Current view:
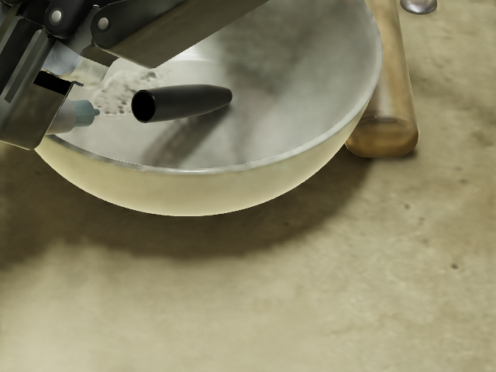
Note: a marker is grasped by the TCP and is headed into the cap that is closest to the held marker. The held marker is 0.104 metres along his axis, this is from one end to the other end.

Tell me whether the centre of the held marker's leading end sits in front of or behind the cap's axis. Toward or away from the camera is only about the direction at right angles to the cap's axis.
In front
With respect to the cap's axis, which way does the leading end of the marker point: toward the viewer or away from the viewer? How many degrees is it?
4 degrees toward
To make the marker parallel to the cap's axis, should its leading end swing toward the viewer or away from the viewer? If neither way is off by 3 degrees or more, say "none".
Away
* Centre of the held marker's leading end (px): [99, 112]
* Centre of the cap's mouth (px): [143, 106]
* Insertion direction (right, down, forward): [0.59, -0.12, 0.80]
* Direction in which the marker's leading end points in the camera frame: [0.65, -0.09, 0.75]
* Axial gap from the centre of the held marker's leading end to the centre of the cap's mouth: 0.0304 m
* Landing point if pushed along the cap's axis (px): [154, 104]
